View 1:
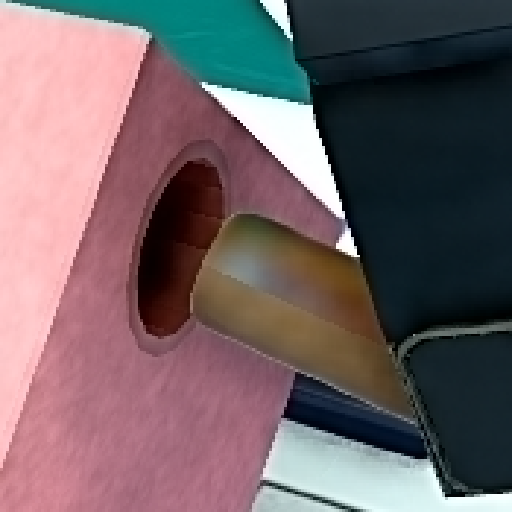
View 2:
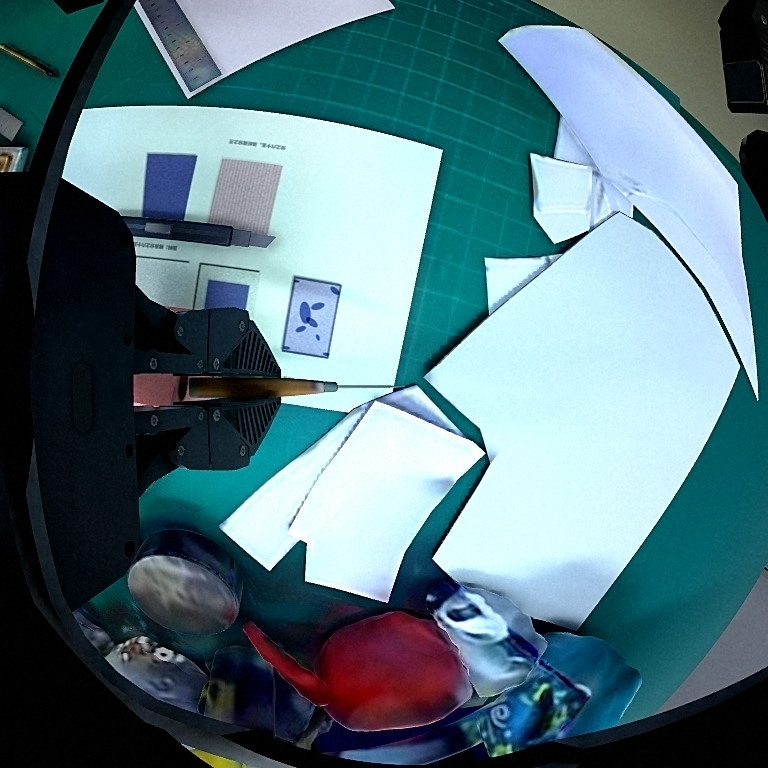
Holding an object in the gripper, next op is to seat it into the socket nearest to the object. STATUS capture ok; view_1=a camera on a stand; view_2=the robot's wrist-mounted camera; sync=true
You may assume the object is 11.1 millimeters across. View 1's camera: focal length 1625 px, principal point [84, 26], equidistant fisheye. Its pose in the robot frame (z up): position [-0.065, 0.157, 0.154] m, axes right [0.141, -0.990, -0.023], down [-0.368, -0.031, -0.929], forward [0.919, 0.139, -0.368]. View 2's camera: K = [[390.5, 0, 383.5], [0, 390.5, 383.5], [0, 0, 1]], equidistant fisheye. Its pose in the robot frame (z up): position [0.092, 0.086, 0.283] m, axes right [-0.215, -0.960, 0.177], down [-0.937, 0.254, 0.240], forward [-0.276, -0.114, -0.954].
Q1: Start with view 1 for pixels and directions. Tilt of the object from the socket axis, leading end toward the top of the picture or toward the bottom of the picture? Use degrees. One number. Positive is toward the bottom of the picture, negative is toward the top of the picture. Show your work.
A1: Leading end at [211, 261]
10 mm back along its center line: [313, 308]
If it were straight, that would be at [315, 288]
The difference has a component of 19.8 px toward the bottom of the picture
At about 11.55 px/mm, that's 19.8 / 11.55 = 1.7 mm
Its tail end leans asin(1.7 / 10) = 10° that way, so its leading end points toward the top of the picture
Answer: -10
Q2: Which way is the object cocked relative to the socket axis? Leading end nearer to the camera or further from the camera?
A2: Nearer
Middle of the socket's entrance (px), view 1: [182, 248]
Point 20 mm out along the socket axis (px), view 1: [390, 302]
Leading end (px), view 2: [188, 387]
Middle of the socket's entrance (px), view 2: [183, 385]
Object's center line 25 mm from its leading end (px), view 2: [233, 387]
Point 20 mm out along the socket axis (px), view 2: [217, 390]
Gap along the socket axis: 3.4 mm
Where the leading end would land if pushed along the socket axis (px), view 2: [183, 386]
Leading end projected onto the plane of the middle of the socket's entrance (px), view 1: [178, 252]
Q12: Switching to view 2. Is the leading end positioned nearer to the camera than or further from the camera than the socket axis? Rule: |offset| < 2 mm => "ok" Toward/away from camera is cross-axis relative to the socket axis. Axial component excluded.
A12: ok
